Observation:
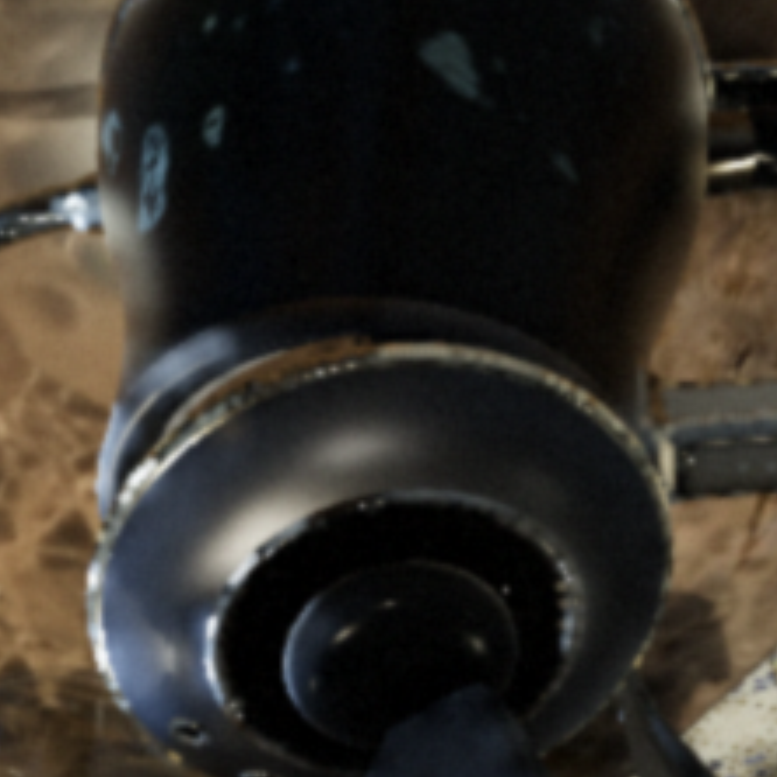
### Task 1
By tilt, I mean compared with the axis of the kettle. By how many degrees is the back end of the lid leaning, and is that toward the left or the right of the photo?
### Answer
11°, toward the right.
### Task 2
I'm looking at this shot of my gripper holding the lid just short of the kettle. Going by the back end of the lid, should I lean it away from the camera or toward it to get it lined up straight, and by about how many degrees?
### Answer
Away from the camera, 12°
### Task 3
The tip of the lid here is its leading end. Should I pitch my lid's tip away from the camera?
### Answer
No.
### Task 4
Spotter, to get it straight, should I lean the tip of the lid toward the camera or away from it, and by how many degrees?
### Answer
Toward the camera, 12°
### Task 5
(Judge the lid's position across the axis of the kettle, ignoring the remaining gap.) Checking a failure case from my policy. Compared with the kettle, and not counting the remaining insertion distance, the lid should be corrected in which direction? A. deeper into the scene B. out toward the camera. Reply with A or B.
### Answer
A
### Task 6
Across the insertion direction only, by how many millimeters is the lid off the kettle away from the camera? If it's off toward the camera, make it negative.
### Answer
-17.5 mm
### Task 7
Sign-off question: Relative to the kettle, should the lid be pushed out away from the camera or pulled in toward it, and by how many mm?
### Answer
Out away from the camera, 17.5 mm
